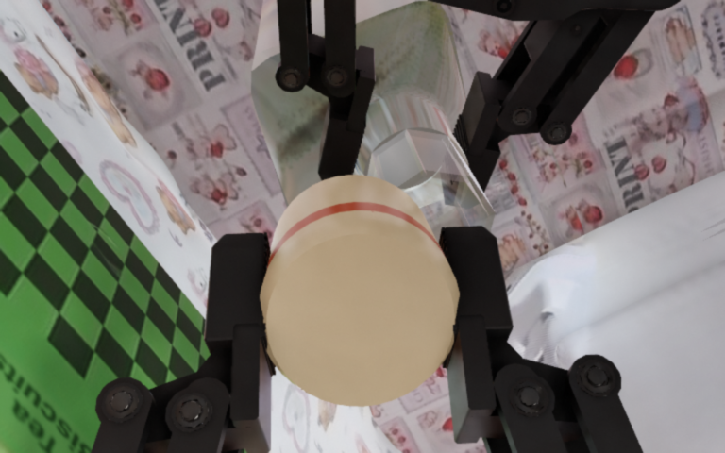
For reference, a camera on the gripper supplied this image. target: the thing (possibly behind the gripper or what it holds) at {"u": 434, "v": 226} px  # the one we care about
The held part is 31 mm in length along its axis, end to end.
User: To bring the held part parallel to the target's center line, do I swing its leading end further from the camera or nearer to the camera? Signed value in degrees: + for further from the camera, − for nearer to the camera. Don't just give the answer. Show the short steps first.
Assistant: If it were straight, the held part would be seen about 26° from end-on
It's seen about 20° from end-on
Its rear end leans 26 - 20 = 6° nearer to the camera, so its leading end points further from the camera
Answer: -6

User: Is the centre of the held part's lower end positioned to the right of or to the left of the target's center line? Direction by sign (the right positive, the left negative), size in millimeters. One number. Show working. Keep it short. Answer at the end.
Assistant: Leading end at [352, 252], target at [434, 226]
Gap along the axis ≈ 10.6 mm
Pushed straight on, it lands at [349, 229]
Its miss has a component of 83.2 px to the left
Scale that way ≈ 5.02 px/mm
Offset = 83.2 / 5.02 = 16.6 mm
Answer: -16.6
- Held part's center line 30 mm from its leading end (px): [360, 319]
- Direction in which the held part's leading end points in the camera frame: [-0.05, -0.30, 0.95]
